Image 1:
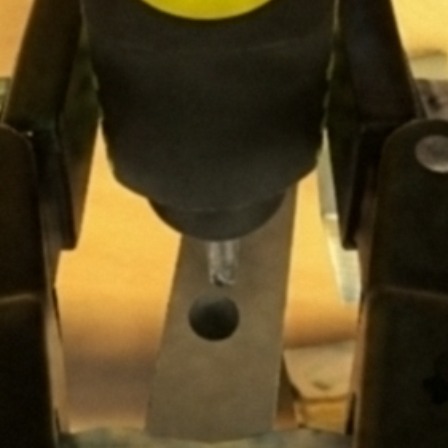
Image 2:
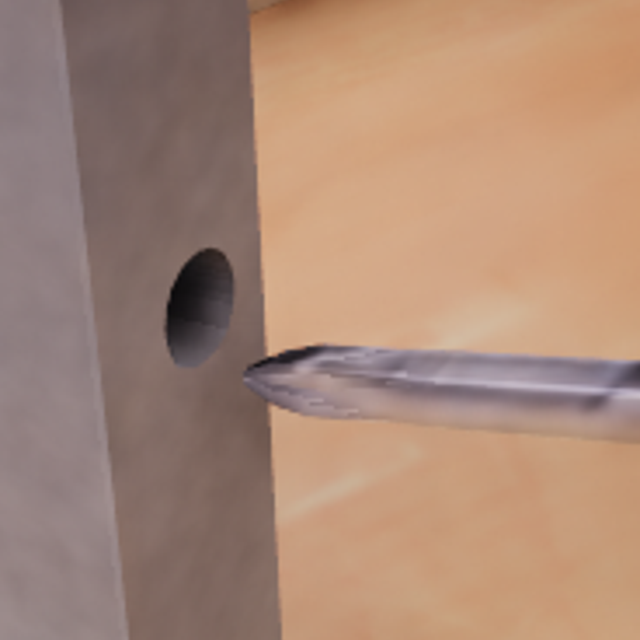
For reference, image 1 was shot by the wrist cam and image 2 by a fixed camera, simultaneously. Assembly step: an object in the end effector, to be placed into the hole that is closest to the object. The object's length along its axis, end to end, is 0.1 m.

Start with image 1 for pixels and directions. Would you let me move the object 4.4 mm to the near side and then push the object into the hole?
No. Tilt the object's rear end 4 deg right and 7 deg to the far side, pivoting on its leading end. Then make that move, and push it straight in.
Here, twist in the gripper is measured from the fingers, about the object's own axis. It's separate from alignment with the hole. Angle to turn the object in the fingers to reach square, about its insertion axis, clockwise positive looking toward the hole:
-8°
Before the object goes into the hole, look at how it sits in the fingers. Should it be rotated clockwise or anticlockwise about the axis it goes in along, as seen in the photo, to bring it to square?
It should be rotated anticlockwise.
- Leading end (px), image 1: (224, 284)
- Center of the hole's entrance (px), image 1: (214, 316)
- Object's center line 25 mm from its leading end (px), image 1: (221, 225)
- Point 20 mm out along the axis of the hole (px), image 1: (220, 261)
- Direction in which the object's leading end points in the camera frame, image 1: [0.03, 0.62, 0.78]
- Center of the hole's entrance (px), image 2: (200, 309)
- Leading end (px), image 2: (246, 375)
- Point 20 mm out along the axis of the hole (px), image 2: (425, 359)
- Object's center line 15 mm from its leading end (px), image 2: (422, 388)
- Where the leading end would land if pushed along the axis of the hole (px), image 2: (196, 363)
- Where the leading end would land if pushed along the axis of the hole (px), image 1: (222, 297)
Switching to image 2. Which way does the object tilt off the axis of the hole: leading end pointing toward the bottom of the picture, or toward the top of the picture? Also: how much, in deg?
8 deg down
